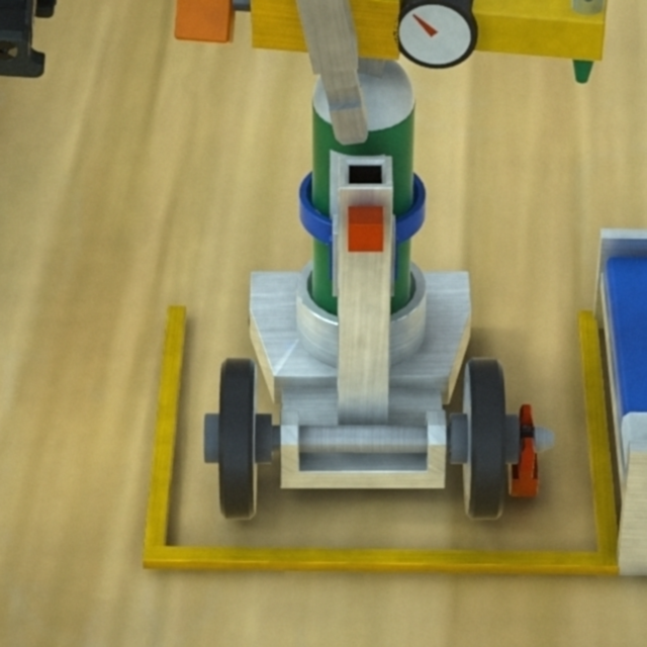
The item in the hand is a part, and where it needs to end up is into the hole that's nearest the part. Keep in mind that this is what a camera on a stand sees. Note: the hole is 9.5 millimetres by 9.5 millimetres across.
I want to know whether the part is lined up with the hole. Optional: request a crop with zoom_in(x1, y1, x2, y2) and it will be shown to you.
zoom_in(240, 20, 450, 230)
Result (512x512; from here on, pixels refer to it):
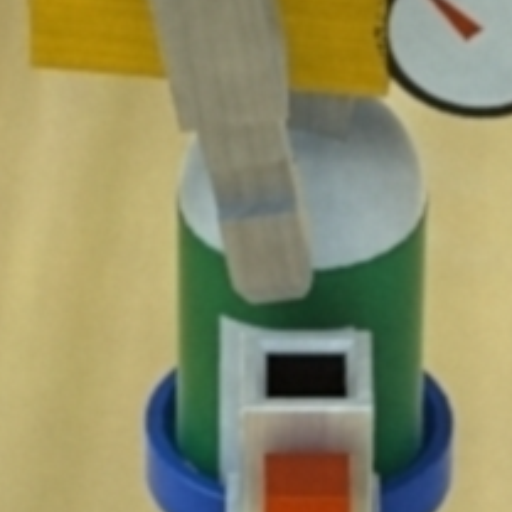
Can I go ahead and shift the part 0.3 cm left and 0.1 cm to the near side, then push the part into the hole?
Not yet. That move goes the wrong way. Swing the part's back end 10 degrees right and 9 degrees to the far side, pivoting on its bottom. Shift the part 0.3 cm right and 0.1 cm to the near side. Then guide it straight in.
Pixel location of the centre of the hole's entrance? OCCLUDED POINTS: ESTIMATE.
[306, 368]
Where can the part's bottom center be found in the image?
[277, 282]
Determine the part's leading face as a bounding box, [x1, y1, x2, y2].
[245, 255, 310, 309]
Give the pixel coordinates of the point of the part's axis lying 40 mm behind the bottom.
[219, 25]
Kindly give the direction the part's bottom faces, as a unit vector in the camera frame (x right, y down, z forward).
[0.17, 0.64, 0.75]
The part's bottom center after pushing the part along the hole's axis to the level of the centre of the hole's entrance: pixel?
[276, 361]
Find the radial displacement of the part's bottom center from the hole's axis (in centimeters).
0.4 cm
